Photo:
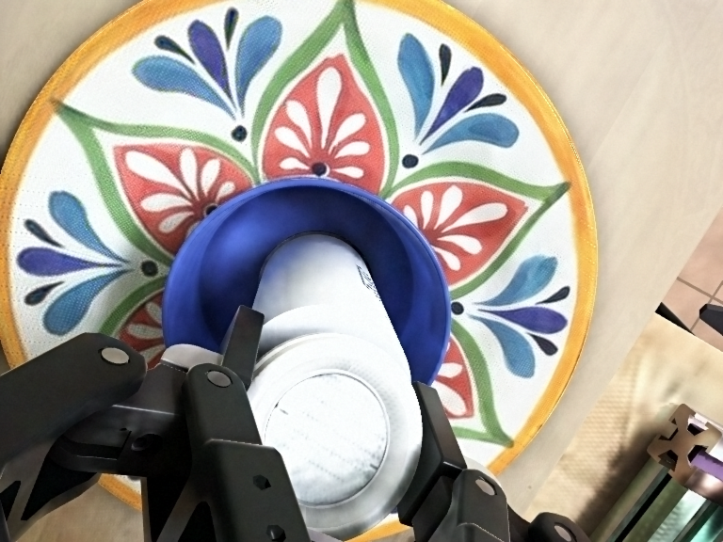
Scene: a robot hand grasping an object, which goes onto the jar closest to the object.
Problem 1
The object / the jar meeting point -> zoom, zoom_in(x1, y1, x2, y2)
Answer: zoom_in(100, 172, 470, 542)
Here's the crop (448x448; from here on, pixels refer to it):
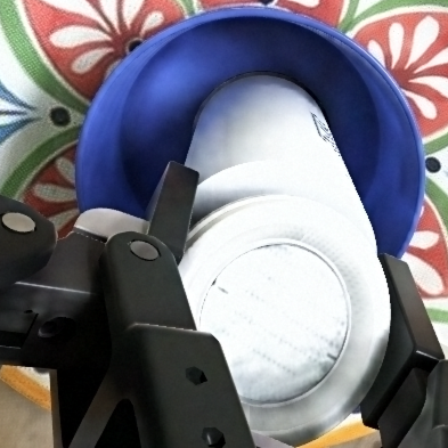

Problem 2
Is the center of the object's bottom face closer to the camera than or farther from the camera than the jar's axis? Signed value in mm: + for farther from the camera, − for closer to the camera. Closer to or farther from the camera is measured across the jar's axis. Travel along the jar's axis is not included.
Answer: 4

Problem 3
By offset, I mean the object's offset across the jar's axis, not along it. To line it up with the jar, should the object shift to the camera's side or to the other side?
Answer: the camera's side

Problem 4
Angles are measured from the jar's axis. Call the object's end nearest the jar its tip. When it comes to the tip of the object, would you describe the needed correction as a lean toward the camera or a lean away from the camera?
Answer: Toward

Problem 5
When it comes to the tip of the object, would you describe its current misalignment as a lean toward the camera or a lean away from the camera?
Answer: Away

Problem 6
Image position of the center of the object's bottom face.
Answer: (272, 319)

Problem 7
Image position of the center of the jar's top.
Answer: (269, 265)

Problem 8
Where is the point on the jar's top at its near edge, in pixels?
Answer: (262, 159)

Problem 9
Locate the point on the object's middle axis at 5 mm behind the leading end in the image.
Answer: (279, 325)

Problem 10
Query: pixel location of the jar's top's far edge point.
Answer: (275, 363)

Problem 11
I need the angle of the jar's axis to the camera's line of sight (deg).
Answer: 26

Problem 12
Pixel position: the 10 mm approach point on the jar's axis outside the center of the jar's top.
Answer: (270, 287)

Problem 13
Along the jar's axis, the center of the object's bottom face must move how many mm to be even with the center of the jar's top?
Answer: 17 mm

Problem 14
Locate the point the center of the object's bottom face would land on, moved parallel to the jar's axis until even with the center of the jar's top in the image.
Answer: (270, 280)

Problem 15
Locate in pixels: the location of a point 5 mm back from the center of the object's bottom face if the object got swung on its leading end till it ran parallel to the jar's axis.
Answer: (273, 333)
